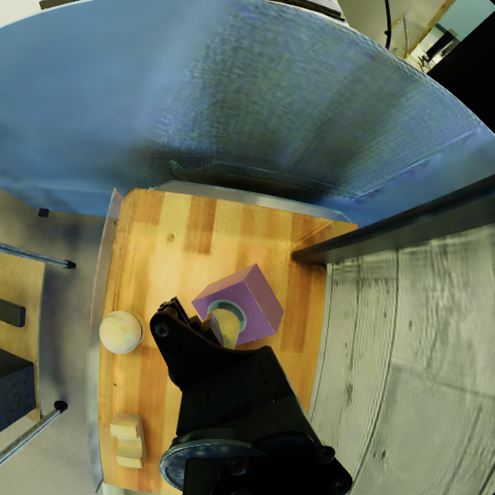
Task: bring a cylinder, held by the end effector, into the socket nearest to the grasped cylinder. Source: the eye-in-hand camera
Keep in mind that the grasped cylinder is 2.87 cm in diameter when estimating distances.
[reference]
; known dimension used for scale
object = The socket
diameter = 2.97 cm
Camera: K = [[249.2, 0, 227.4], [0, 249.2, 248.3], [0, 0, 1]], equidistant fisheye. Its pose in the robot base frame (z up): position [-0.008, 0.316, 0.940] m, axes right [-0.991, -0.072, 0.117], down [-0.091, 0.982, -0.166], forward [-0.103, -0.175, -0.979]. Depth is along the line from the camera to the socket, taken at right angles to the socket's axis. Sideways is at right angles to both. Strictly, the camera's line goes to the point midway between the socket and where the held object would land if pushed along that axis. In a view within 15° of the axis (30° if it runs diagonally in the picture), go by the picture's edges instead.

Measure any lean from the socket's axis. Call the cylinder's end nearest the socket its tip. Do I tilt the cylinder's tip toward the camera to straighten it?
Yes.
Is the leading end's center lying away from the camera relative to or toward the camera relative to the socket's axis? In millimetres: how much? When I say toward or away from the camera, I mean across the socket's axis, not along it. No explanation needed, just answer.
2.3 mm away
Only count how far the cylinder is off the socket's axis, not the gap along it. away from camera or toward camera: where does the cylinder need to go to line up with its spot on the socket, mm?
toward camera, 2.3 mm
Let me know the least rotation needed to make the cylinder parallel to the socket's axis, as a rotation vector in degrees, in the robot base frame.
[-5, 9, -3]
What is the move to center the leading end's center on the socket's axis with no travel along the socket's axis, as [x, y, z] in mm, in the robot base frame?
[-0.3, -1.9, 1.4]
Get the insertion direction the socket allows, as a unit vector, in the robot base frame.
[-0.43, -0.48, -0.76]
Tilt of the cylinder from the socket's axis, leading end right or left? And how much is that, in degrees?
7 degrees left
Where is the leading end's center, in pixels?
(222, 324)
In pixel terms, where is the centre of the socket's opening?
(226, 317)
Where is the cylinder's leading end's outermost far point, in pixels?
(214, 336)
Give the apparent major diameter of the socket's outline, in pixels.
37
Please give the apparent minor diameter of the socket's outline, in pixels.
28
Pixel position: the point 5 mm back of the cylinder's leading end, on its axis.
(220, 328)
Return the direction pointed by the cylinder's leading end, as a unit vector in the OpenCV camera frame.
[0.20, -0.25, 0.95]
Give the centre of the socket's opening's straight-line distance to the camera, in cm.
20.0 cm
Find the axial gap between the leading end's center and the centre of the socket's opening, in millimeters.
7.1
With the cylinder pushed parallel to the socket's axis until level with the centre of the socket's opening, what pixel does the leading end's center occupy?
(225, 319)
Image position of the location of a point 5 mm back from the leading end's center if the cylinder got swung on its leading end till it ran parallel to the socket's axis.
(219, 328)
